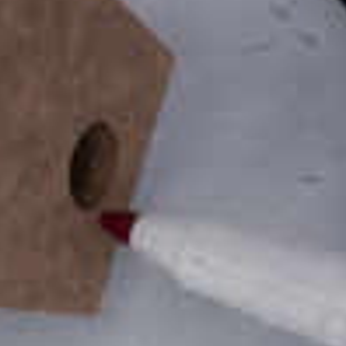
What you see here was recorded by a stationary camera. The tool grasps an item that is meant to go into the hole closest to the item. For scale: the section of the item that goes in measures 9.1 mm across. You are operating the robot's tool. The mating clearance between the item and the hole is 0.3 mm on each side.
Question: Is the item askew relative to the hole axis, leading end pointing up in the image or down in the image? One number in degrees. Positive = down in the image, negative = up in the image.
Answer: -1
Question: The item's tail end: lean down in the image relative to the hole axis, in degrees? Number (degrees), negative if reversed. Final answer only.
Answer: 1
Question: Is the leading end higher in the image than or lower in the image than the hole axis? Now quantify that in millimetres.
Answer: 5 mm lower
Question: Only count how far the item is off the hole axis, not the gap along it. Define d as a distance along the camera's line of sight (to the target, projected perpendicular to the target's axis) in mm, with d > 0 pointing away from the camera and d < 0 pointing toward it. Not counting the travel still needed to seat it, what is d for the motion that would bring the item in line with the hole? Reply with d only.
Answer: -3
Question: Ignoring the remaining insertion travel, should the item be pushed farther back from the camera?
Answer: No.
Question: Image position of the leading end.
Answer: x=101, y=218
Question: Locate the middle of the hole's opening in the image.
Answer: x=94, y=167
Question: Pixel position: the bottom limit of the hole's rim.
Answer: x=83, y=210
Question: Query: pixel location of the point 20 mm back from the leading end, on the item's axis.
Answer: x=238, y=266
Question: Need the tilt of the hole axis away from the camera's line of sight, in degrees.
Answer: 55
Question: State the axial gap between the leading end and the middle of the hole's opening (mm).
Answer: 1
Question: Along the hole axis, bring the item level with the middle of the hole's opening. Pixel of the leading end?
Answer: x=96, y=217
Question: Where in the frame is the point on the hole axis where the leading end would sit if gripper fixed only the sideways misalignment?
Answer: x=99, y=169
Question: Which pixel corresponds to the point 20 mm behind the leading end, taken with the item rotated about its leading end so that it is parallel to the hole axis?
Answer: x=240, y=264
